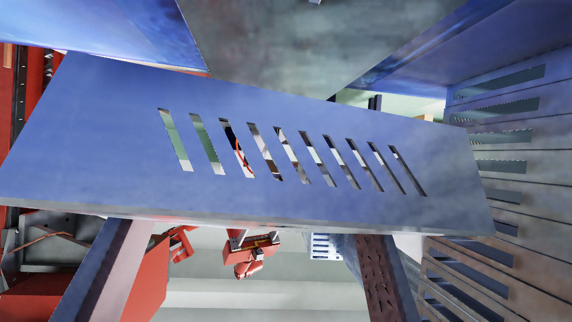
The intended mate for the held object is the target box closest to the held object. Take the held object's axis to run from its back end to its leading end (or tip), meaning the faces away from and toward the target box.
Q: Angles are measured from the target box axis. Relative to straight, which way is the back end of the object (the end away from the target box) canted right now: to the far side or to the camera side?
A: Camera side
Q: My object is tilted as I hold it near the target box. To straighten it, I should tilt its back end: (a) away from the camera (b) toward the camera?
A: a
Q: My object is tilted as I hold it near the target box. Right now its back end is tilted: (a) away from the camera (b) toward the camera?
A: b
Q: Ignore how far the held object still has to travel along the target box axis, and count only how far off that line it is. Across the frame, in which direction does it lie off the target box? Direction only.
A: left
